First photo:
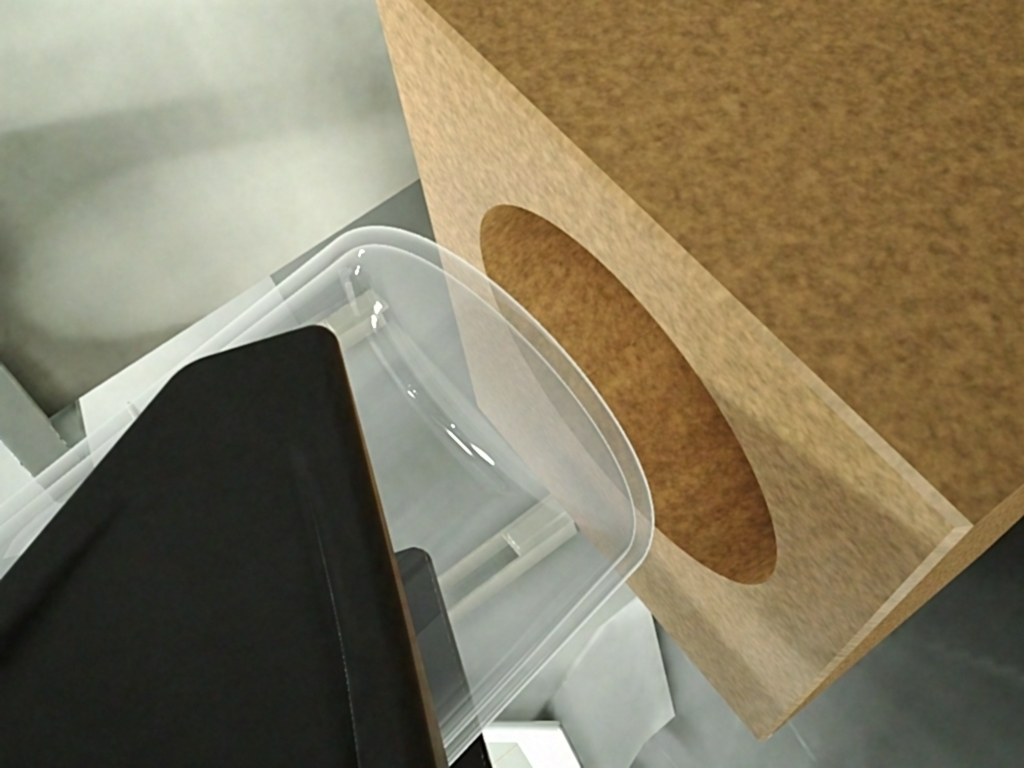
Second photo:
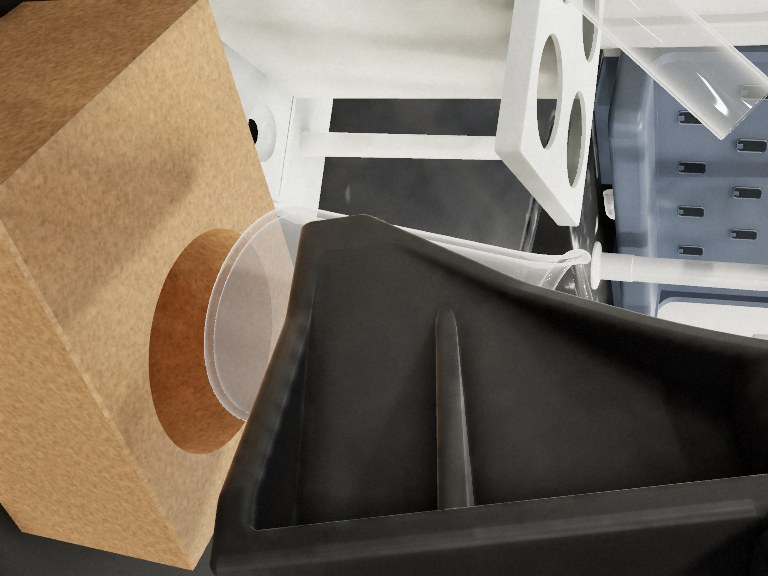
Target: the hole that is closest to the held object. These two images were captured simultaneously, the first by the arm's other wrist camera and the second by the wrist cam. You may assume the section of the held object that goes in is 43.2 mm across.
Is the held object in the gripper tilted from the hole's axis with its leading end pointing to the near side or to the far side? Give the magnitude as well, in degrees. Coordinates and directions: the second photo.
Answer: 4.1° to the far side
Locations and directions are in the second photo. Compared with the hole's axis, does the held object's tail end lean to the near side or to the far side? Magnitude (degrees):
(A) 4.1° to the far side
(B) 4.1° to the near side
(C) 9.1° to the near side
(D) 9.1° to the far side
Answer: B
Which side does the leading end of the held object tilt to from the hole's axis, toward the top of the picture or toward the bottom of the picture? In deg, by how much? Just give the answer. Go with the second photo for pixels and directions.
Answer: 8.2° up
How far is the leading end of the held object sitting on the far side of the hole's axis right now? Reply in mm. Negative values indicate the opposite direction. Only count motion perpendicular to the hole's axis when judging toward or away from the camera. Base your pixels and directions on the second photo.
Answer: 5.0
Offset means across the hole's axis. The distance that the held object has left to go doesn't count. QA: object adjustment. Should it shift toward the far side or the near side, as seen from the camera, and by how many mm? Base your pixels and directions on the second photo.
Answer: Near side, 5.0 mm
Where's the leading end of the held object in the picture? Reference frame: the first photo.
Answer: (505, 386)
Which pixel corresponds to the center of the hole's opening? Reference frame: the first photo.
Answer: (614, 400)
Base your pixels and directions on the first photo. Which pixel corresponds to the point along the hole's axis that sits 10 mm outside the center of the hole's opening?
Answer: (533, 459)
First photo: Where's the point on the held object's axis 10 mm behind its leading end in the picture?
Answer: (432, 452)
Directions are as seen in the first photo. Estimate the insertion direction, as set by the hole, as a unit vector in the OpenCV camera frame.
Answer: [0.80, -0.57, 0.22]
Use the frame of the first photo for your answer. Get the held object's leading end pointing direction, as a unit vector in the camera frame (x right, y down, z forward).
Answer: [0.70, -0.64, 0.32]
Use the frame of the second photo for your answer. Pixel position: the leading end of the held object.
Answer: (266, 310)
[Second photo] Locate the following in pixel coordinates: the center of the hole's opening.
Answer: (217, 341)
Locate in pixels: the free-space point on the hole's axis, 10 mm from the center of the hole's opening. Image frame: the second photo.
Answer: (262, 346)
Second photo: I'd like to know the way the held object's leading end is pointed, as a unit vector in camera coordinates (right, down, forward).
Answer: [-0.88, -0.21, 0.43]
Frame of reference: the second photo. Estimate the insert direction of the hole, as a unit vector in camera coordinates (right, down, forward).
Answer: [-0.93, -0.08, 0.36]
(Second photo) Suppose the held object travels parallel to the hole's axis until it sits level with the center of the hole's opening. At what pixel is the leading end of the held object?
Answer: (234, 307)
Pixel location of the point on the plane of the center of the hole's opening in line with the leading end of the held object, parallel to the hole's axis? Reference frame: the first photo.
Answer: (560, 347)
